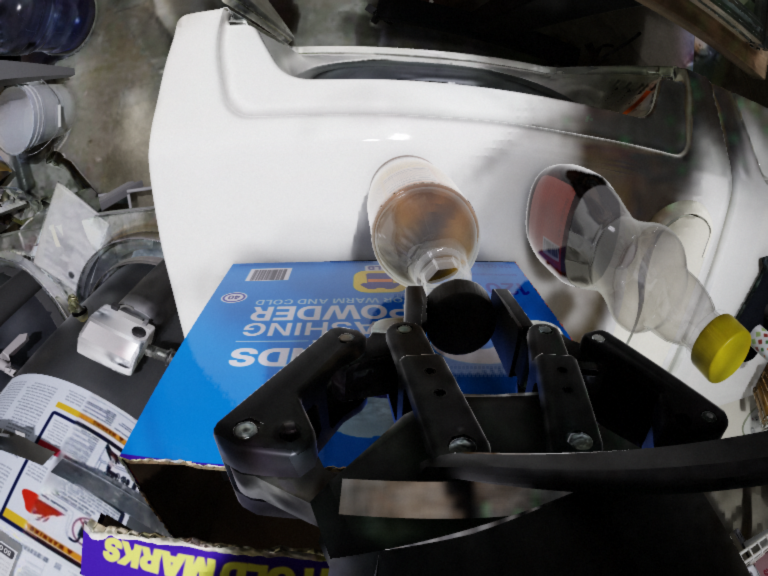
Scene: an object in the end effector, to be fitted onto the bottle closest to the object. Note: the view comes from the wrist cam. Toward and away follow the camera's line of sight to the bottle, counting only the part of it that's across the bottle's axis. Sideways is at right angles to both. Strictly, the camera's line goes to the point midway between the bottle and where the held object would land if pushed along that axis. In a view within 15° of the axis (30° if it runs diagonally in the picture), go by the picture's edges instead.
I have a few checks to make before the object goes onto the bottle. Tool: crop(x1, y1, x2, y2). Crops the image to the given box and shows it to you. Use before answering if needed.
crop(390, 230, 500, 340)
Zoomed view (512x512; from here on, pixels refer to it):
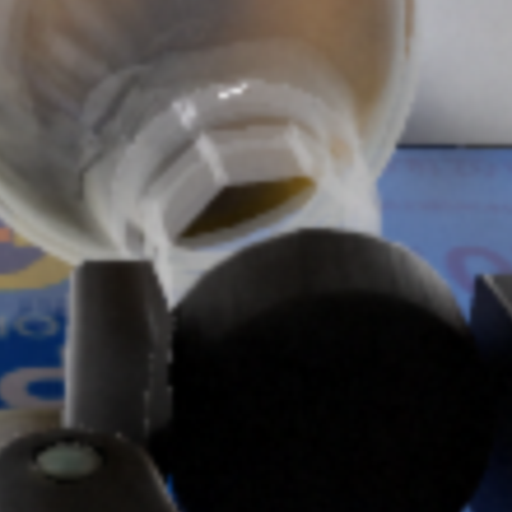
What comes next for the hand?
Swing the object's back end 5° to the far side, pivoting on its leading end. Then push it straight on.
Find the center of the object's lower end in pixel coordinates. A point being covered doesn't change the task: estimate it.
(312, 376)
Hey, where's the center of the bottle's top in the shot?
(270, 271)
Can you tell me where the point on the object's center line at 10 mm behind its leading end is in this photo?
(329, 430)
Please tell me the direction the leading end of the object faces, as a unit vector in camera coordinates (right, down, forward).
[0.01, -0.42, 0.91]
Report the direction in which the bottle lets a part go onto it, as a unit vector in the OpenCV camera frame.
[-0.05, -0.47, 0.88]
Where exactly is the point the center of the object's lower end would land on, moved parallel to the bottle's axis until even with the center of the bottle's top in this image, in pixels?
(271, 273)
